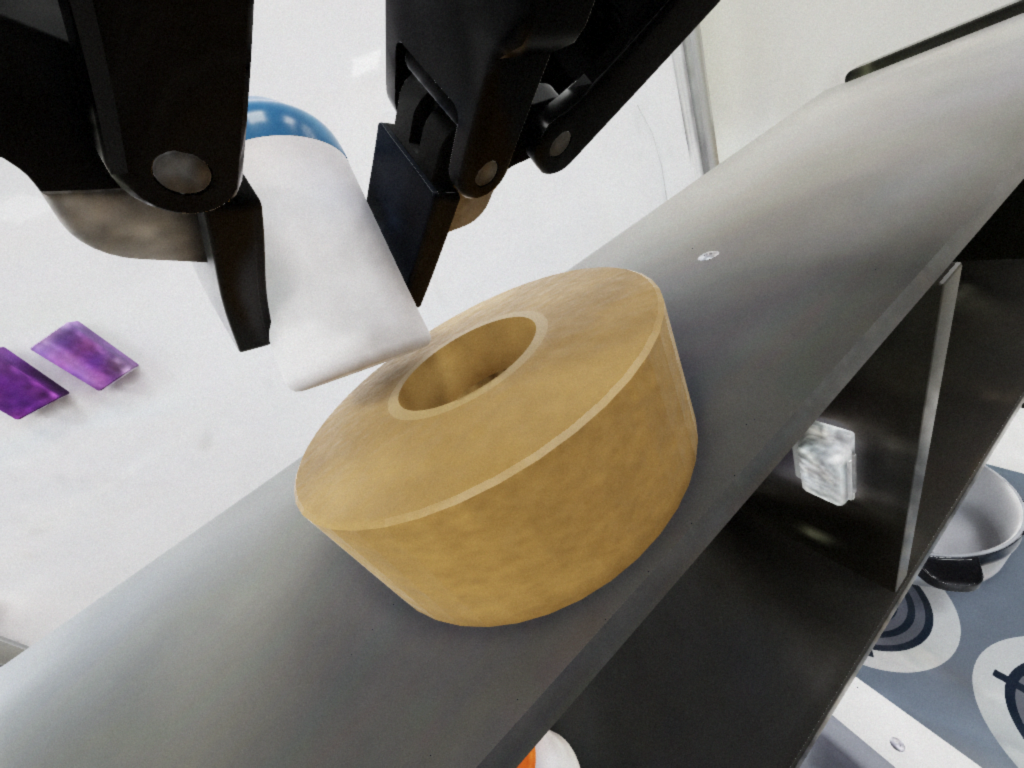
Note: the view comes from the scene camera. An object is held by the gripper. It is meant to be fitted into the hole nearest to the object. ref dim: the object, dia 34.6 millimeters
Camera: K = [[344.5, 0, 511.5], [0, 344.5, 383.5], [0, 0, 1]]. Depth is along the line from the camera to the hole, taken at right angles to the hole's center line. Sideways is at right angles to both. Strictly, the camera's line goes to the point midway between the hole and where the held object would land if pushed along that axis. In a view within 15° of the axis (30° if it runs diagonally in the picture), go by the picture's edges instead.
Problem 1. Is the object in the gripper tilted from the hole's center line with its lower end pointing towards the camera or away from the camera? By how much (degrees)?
Towards, 15 degrees
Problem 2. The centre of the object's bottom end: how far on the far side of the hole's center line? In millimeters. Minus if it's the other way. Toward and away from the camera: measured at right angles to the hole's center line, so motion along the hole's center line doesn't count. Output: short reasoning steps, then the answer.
Lower end at [367, 367], hole at [465, 358]
Gap along the axis ≈ 6.8 mm
Pushed straight in, it lands at [384, 388]
Its miss has a component of 19.3 px away from the camera
Scale that way ≈ 1.3 px/mm
Offset = 19.3 / 1.3 = 14.8 mm
So: +14.8
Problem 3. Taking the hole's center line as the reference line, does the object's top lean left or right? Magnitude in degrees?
Right, 13 degrees
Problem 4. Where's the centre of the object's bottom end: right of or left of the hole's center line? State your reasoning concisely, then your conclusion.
Lower end at [367, 367], hole at [465, 358]
Gap along the axis ≈ 6.8 mm
Pushed straight in, it lands at [384, 388]
Its miss has a component of 83.7 px left
Scale that way ≈ 4.18 px/mm
Offset = 83.7 / 4.18 = 20.0 mm
So: Left
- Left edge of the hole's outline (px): [398, 402]
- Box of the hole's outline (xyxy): [398, 316, 535, 410]
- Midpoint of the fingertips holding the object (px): [325, 297]
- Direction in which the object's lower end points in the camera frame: [0.34, 0.93, 0.17]
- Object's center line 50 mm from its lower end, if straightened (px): [194, 148]
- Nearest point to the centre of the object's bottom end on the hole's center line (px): [450, 333]
